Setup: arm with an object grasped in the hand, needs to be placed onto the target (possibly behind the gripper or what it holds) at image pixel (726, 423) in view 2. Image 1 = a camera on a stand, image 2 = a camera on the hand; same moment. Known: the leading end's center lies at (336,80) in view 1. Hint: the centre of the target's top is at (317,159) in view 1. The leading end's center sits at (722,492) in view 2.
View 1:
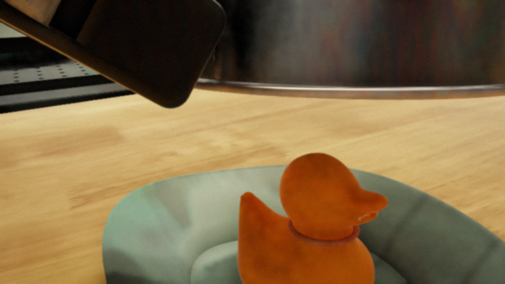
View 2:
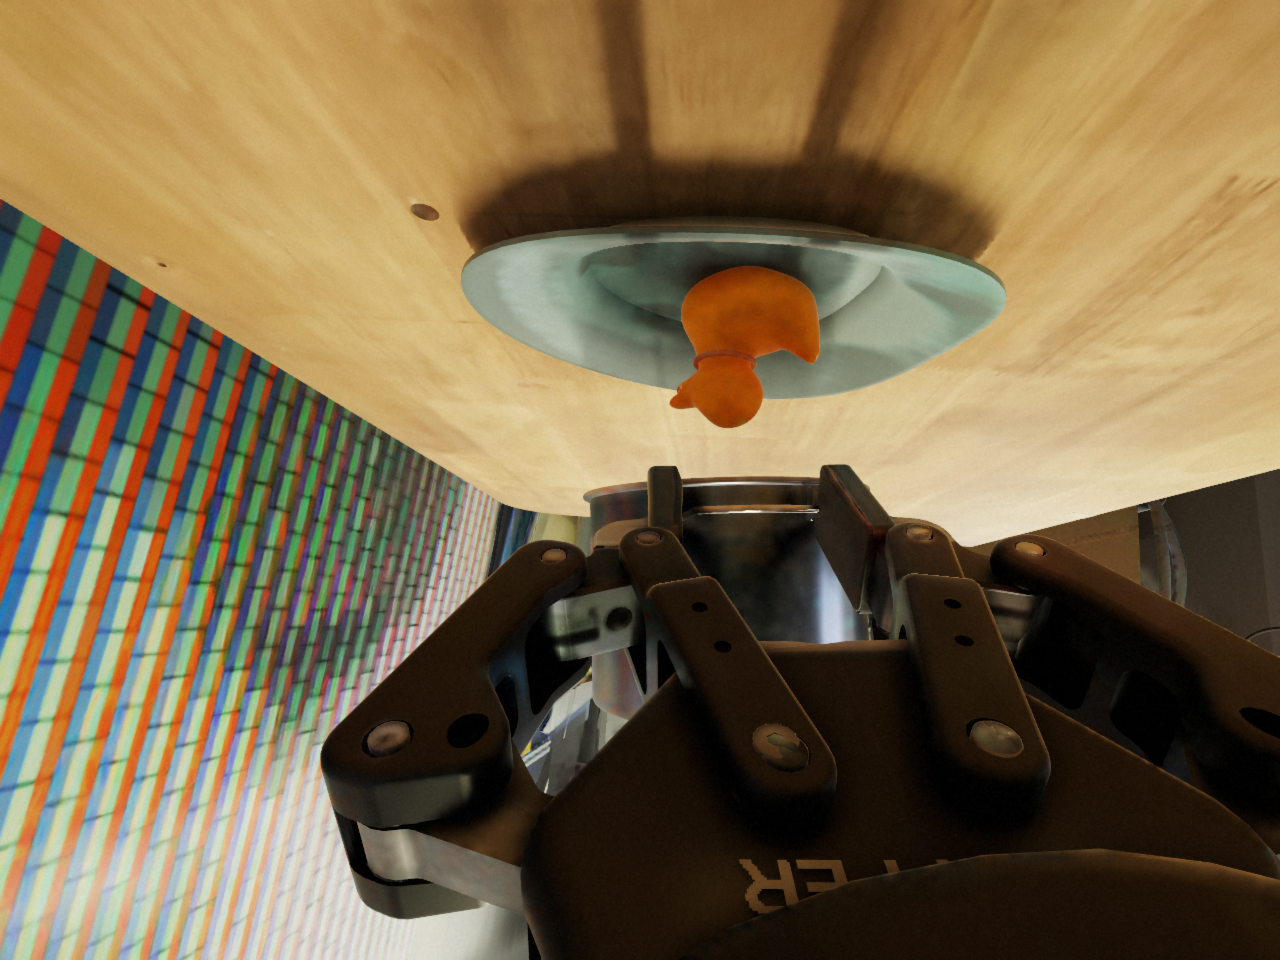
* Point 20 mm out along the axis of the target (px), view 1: (319,93)
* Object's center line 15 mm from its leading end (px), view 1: (338,25)
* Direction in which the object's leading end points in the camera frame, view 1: [0.00, 0.98, 0.22]
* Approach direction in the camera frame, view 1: [0.03, 0.94, 0.35]
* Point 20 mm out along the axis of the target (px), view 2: (723,480)
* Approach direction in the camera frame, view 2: [0.09, -0.98, 0.20]
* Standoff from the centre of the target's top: 23.0 mm
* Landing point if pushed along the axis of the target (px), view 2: (726,428)
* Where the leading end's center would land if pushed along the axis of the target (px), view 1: (333,154)
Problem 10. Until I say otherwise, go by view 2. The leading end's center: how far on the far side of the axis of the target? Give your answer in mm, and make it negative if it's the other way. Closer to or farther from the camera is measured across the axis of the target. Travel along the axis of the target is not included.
+6.2
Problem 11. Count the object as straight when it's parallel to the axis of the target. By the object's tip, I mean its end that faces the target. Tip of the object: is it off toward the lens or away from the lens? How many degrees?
Toward the lens, 5°
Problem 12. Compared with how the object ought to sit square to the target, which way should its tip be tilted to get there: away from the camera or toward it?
Away from the camera
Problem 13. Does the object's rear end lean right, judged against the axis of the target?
Yes
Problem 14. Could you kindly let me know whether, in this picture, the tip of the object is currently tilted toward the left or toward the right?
The tip is tilted toward the left.
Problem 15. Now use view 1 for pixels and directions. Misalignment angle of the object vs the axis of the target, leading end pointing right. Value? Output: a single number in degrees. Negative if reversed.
0
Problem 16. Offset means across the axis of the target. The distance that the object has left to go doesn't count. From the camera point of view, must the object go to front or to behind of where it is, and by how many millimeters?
To front, 4.1 mm
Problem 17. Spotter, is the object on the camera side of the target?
No
